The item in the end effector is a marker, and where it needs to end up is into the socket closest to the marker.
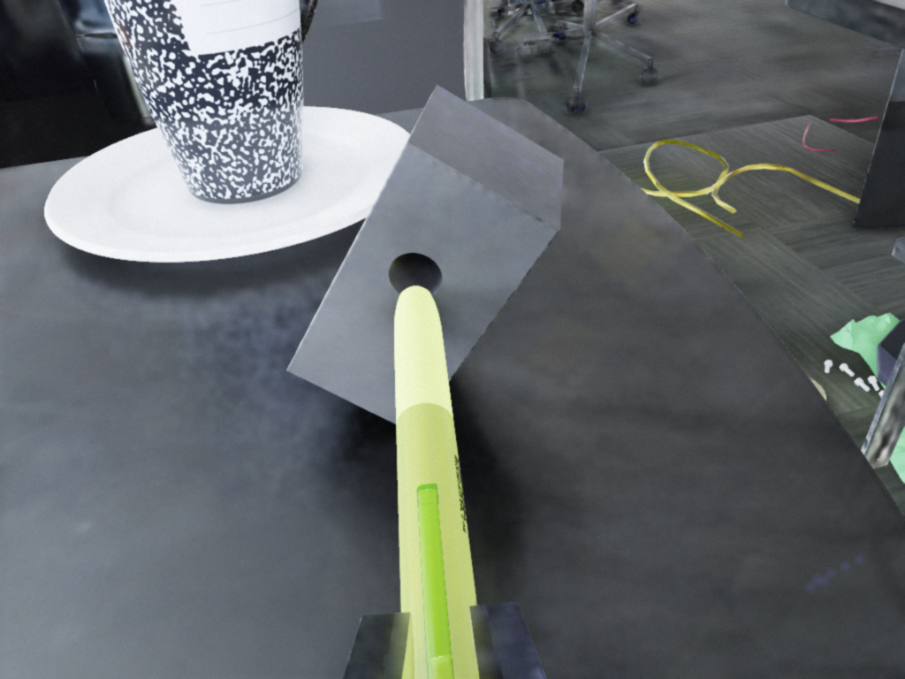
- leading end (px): [415, 298]
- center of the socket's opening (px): [415, 276]
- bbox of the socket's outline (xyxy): [388, 252, 442, 299]
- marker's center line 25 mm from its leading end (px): [419, 353]
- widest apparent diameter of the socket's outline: 54 px
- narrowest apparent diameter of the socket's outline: 46 px
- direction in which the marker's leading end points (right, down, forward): [-0.08, -0.58, 0.81]
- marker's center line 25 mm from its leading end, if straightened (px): [397, 353]
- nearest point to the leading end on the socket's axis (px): [413, 280]
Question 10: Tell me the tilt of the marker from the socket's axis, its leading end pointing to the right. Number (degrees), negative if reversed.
-12
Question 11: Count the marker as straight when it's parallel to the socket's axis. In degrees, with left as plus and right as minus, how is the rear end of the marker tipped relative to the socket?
-12°
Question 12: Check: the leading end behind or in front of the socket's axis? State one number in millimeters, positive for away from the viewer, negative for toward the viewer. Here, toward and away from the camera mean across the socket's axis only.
5.2
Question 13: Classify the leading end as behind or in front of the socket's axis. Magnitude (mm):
5.2 mm behind
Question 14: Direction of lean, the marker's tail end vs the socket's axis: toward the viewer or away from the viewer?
toward
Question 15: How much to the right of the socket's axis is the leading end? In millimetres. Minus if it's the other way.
1.9
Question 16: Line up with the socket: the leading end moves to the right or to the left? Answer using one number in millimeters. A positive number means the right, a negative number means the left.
-1.9
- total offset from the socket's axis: 5.5 mm
